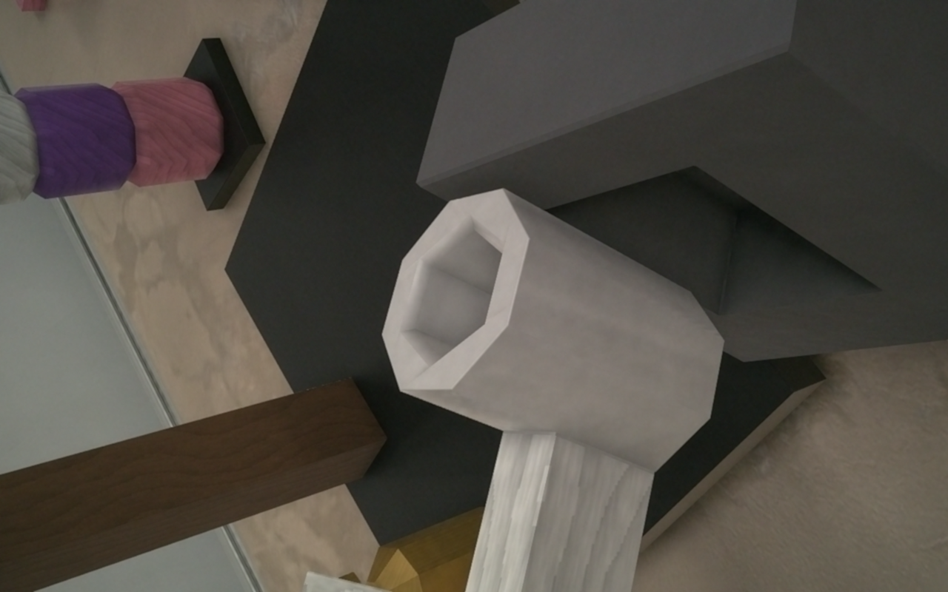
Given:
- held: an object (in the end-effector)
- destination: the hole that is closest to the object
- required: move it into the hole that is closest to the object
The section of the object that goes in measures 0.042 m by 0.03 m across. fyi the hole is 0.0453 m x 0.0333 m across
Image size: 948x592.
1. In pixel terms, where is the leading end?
x=575, y=248

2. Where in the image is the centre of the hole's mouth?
x=708, y=251

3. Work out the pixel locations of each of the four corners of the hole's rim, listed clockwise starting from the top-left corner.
x=536, y=212, x=695, y=165, x=884, y=290, x=719, y=315

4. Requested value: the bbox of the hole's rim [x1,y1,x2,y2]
[536, 165, 884, 315]

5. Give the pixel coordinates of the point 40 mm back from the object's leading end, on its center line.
x=517, y=498

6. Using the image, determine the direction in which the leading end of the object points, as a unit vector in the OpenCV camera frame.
[0.24, -0.93, 0.27]

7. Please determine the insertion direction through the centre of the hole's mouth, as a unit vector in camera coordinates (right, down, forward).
[0.23, -0.92, 0.33]

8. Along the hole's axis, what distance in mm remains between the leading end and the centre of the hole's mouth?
5.1 mm

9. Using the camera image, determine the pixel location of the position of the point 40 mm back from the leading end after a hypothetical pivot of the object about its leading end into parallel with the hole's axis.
x=521, y=497

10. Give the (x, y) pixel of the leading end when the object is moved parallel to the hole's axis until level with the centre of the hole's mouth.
x=581, y=218

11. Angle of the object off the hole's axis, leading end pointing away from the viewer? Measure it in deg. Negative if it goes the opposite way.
-3

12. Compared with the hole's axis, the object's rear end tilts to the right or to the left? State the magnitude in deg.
left, 1 degree

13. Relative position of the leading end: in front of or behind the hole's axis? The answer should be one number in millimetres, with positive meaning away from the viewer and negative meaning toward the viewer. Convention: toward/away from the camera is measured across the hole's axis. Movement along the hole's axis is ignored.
-3.6

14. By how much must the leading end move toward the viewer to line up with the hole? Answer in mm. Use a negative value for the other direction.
-3.6

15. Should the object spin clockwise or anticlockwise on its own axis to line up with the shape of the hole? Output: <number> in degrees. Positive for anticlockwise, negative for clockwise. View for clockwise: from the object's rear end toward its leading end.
2

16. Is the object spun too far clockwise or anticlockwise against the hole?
clockwise
